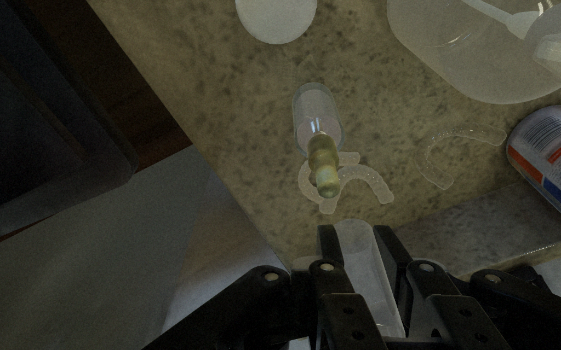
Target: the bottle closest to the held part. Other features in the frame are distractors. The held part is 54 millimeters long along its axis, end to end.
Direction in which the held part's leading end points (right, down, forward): [0.01, -0.50, 0.87]
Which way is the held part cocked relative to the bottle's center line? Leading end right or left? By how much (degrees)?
1 degree left
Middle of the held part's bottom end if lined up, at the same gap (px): (336,229)
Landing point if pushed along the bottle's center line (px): (341,197)
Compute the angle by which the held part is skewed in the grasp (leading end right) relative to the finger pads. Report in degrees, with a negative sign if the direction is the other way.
-1
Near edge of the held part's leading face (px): (346,218)
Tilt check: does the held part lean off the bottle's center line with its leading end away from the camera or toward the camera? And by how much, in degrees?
2 degrees away
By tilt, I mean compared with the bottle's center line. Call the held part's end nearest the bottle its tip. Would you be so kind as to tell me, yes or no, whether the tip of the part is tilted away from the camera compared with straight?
Yes
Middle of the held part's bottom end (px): (350,236)
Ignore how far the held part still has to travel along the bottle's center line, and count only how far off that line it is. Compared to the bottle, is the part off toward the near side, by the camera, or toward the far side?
Toward the far side, 5.8 mm.
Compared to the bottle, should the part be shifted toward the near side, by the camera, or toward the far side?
Toward the near side, 5.8 mm.
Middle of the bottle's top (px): (329,190)
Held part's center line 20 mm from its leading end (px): (357,268)
